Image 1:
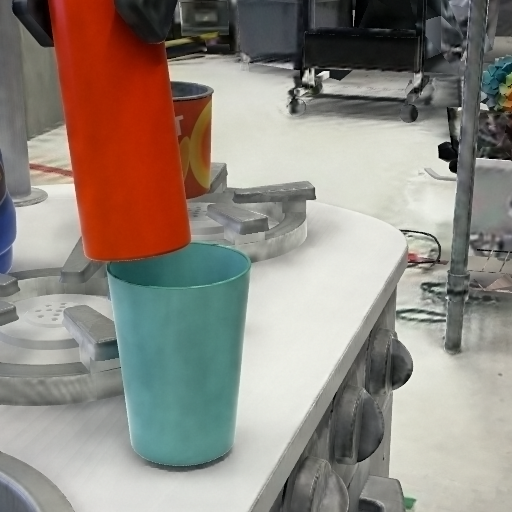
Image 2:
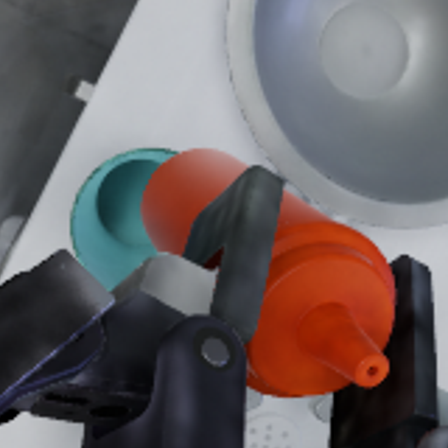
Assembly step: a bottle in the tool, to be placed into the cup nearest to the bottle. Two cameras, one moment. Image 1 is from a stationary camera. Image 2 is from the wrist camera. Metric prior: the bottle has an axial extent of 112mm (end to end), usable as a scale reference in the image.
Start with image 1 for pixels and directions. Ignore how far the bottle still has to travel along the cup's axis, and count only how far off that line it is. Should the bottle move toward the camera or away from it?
away
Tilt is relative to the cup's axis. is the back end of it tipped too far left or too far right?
left
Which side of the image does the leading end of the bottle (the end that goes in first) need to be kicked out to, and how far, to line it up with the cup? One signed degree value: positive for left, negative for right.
6°
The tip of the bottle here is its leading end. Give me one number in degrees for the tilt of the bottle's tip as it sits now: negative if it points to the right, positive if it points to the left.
-6°
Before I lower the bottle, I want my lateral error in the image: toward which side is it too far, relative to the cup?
The left.
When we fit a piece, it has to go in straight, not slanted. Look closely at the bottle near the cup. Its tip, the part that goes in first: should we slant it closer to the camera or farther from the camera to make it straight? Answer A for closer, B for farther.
B
